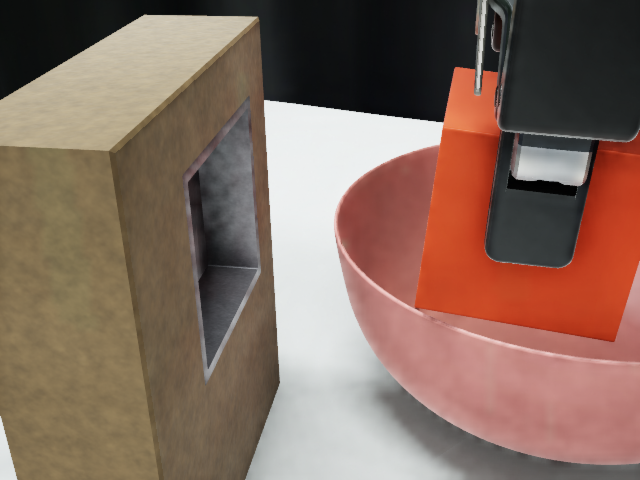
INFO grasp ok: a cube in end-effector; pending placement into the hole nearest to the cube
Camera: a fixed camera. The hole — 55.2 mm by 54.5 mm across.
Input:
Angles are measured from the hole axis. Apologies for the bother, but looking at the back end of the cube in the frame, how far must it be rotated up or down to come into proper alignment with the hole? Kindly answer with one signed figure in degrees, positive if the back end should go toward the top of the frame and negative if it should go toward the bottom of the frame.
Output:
+6°
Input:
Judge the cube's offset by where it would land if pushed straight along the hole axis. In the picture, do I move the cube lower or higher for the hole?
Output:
Move it lower in the picture.
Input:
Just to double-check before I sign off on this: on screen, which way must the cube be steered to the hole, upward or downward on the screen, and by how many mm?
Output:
Downward, 17.7 mm
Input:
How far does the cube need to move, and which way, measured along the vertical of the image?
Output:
17.7 mm toward the bottom
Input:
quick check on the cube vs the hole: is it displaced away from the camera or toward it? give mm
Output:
away from the camera, 17.1 mm
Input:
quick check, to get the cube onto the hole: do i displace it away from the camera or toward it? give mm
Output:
toward the camera, 17.1 mm
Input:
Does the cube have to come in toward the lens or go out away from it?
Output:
in
